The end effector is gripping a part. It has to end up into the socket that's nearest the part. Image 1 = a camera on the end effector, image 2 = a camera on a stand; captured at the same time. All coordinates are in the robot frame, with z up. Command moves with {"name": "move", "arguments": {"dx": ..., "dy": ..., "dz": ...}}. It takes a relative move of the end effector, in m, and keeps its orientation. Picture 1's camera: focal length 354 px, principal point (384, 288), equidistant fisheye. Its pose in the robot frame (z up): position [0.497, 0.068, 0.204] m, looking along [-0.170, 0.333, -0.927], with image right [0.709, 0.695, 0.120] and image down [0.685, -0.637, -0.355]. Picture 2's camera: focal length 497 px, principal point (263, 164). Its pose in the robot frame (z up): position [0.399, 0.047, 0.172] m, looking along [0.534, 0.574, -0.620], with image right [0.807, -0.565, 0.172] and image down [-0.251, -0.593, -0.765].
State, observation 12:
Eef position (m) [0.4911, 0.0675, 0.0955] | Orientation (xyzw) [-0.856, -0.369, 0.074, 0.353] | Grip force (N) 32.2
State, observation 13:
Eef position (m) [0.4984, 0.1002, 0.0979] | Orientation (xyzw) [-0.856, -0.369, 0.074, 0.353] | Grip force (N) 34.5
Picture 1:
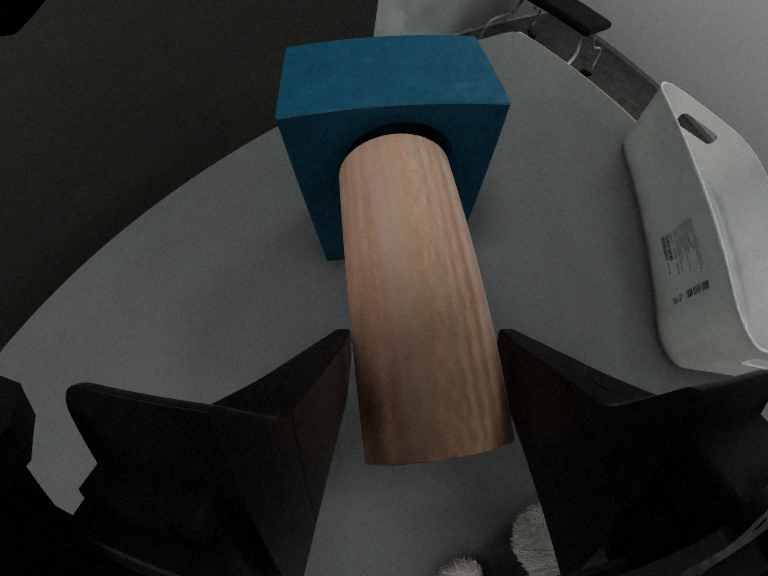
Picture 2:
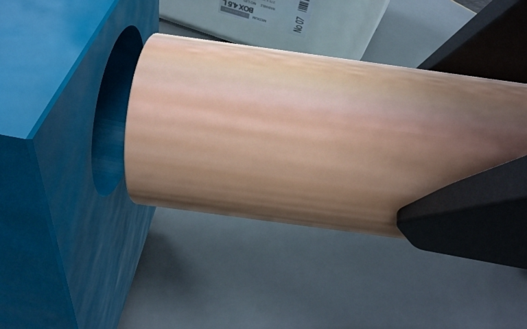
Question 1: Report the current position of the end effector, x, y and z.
[0.4984, 0.1002, 0.0979]
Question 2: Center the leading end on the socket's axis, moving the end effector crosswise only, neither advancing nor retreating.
{"name": "move", "arguments": {"dx": 0.0021, "dy": 0.0025, "dz": -0.0017}}
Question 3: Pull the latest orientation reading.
[-0.856, -0.369, 0.074, 0.353]
